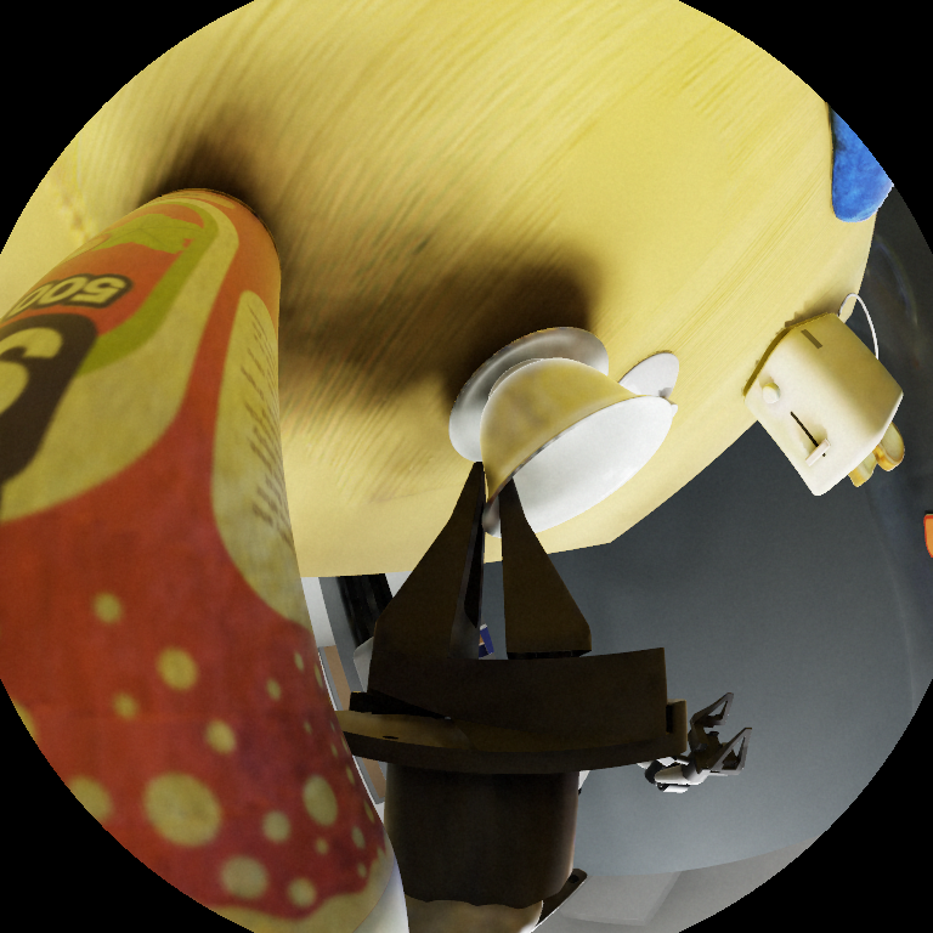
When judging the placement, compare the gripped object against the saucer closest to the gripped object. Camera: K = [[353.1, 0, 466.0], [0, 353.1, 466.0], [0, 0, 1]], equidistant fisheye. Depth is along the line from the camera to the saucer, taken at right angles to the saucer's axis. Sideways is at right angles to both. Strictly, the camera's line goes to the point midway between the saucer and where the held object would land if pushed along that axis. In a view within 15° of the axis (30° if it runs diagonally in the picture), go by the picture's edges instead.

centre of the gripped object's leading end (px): x=523, y=389
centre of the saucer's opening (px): x=535, y=405
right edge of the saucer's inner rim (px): x=603, y=357
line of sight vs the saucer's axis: 56 degrees
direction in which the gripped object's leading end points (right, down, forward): [-0.38, -0.78, 0.50]

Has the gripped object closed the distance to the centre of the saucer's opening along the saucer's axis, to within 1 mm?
yes
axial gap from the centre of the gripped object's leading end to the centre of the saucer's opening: 0.5 mm
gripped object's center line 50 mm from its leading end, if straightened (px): x=582, y=474
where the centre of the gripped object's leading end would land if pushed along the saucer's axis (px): x=523, y=388

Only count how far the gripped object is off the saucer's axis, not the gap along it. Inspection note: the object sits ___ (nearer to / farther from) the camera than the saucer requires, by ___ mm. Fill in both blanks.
Nearer to, 17.5 mm

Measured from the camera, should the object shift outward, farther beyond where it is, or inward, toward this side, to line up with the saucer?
Outward

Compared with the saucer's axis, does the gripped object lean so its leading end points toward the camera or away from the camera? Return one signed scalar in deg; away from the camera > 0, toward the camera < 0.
-1

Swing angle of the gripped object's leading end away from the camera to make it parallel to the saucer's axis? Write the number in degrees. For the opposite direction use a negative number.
1

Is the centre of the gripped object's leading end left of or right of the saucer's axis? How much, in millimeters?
left, 0.3 mm
